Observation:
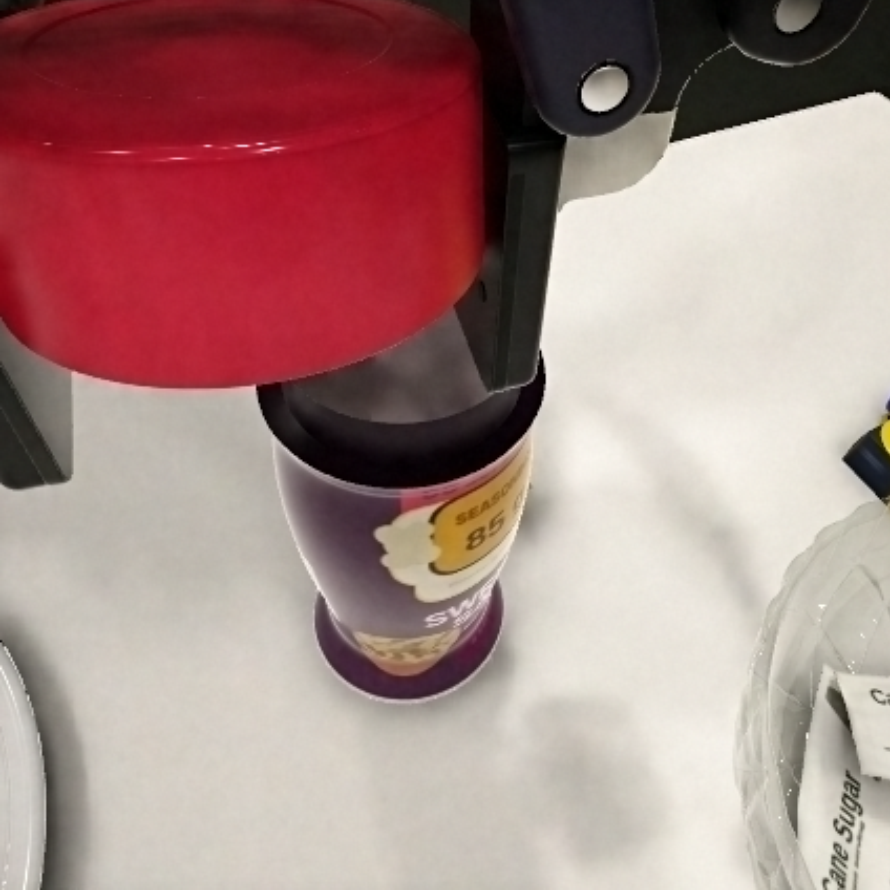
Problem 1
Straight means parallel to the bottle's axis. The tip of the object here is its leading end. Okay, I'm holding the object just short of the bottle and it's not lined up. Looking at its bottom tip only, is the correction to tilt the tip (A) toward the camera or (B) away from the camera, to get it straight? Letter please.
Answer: B
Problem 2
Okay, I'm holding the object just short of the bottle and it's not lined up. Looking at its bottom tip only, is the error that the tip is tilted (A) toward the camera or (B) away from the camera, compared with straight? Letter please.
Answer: A
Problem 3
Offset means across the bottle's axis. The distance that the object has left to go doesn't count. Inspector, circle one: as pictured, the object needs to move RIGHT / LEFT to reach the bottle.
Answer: Right
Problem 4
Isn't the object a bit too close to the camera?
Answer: Yes
